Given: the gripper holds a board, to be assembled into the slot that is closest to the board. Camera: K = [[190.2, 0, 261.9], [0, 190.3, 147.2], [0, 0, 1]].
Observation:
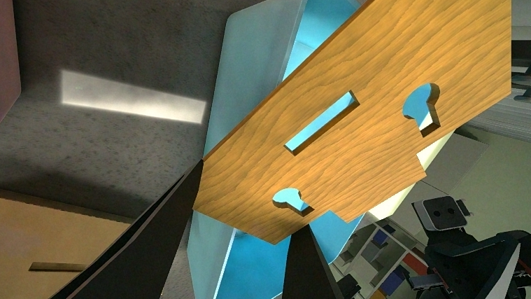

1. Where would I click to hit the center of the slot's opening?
(100, 268)
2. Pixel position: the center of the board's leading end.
(230, 223)
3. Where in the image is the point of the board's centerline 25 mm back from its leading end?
(265, 196)
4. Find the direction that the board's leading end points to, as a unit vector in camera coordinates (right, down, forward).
[-0.73, 0.63, 0.29]
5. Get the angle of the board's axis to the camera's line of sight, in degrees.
53
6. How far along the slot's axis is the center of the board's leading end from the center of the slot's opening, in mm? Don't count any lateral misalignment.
114.2 mm
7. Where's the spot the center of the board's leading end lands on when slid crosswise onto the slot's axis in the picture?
(227, 224)
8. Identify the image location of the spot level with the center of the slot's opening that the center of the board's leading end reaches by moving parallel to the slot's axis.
(105, 266)
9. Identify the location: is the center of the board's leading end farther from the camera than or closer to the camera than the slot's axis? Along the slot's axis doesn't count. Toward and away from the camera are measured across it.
Farther
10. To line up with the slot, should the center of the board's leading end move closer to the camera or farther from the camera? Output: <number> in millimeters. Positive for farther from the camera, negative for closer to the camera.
-2.7
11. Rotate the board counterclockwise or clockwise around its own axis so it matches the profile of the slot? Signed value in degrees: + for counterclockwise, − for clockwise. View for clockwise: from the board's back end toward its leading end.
12
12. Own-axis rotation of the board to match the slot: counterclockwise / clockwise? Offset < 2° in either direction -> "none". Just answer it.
Counterclockwise
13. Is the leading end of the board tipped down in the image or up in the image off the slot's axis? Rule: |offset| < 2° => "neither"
Down
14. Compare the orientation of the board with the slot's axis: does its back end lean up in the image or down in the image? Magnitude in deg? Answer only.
14° up
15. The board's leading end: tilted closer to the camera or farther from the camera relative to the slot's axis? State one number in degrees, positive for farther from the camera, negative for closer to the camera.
3
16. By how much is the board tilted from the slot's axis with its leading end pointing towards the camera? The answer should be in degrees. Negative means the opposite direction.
-3
